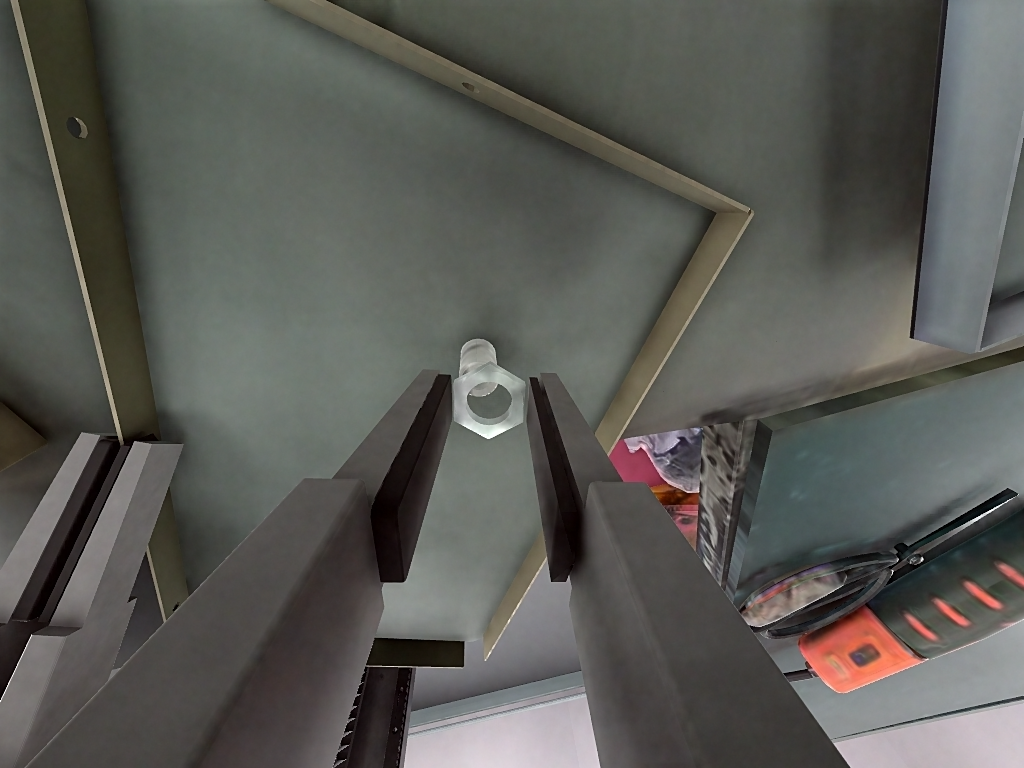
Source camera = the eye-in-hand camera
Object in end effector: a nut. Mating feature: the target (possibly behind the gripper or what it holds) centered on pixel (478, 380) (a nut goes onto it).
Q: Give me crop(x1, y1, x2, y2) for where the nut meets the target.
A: crop(440, 350, 540, 450)
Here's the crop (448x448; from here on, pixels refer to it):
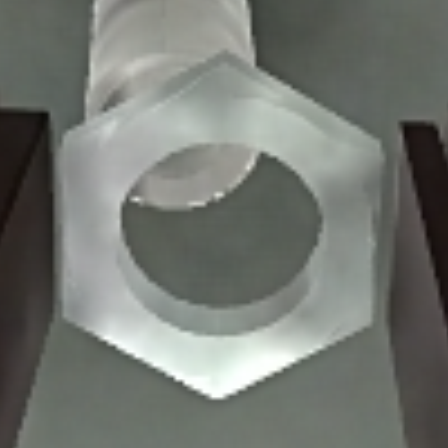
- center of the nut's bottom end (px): (221, 216)
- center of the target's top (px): (173, 138)
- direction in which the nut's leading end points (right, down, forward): [-0.05, -0.34, 0.94]
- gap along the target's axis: 8.9 mm
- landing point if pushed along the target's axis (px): (216, 140)

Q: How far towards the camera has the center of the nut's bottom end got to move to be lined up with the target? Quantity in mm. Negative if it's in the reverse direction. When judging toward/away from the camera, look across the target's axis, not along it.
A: +0.3

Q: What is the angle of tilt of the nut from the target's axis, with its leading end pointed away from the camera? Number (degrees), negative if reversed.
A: +10

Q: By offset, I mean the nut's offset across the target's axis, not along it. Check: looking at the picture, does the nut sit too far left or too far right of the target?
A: Too far right

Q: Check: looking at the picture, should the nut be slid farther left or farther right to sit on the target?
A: Farther left

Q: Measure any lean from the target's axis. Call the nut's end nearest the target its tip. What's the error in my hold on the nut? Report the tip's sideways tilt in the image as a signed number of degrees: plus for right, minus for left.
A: 3°

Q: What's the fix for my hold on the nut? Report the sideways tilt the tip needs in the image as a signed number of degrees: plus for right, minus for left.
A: -3°
